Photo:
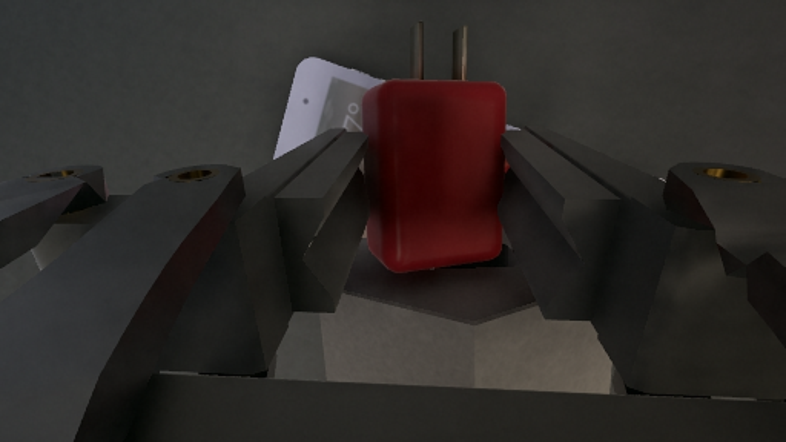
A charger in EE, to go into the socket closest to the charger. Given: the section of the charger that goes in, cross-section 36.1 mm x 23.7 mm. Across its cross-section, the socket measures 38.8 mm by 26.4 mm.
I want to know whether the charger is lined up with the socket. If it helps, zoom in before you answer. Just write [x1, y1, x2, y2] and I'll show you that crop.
[230, 0, 650, 420]
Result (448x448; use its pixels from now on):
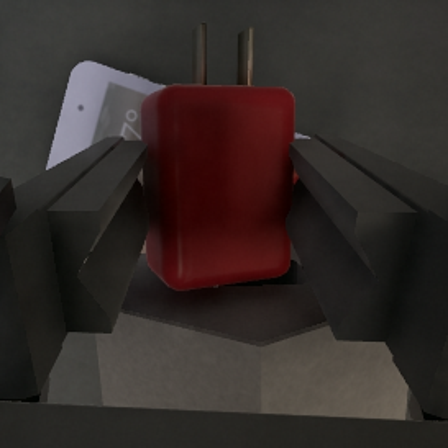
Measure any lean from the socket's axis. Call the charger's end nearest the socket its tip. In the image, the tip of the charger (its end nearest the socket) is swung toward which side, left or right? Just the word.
left
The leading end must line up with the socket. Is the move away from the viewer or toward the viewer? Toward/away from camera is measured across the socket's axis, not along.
Away
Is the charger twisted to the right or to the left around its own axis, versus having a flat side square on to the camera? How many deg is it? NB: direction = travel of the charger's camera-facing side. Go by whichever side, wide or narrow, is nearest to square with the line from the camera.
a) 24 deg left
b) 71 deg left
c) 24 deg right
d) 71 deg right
c
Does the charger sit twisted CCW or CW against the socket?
It sits twisted 22° CCW.
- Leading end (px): (216, 275)
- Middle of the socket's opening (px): (240, 271)
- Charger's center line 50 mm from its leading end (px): (215, 85)
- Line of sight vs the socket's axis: 72 deg
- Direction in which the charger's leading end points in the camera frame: [0.03, 0.98, 0.22]
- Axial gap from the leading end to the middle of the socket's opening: 3.5 mm
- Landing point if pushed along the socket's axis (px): (216, 286)
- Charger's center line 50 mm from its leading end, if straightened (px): (209, 86)
